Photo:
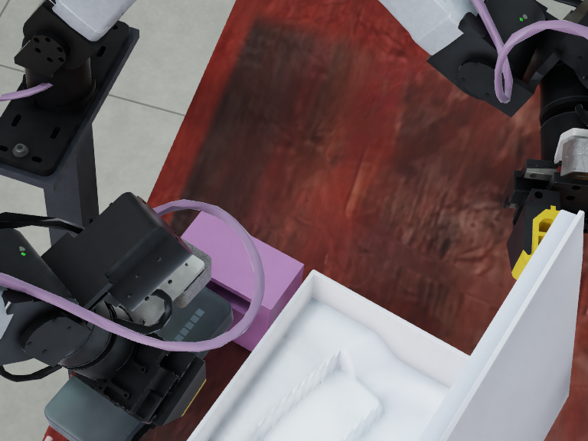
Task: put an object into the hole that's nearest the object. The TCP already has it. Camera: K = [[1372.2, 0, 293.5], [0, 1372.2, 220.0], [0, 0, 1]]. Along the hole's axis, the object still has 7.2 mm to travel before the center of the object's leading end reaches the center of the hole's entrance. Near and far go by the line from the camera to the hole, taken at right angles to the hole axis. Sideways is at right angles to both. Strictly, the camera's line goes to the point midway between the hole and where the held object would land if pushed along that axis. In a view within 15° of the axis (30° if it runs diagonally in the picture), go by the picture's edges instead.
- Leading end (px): [203, 289]
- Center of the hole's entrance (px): [216, 291]
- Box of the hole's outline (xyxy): [181, 264, 252, 318]
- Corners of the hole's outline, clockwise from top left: [181, 264], [252, 303], [251, 318], [181, 279]
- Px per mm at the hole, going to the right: 1.2
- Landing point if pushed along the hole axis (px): [208, 283]
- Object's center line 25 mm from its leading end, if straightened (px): [187, 311]
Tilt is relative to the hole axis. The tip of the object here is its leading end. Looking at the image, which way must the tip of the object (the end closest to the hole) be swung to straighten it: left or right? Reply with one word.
left
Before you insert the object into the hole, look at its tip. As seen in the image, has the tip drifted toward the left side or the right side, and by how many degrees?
The right side, 3 degrees
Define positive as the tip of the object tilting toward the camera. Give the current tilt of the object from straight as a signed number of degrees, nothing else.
8
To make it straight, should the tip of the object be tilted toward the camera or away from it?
The tip should be tilted 8° away from the camera.
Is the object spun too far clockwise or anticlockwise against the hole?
anticlockwise
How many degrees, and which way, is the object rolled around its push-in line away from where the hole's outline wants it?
3° counterclockwise.
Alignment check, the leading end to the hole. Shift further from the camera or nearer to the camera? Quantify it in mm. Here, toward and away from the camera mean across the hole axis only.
2.5 mm further
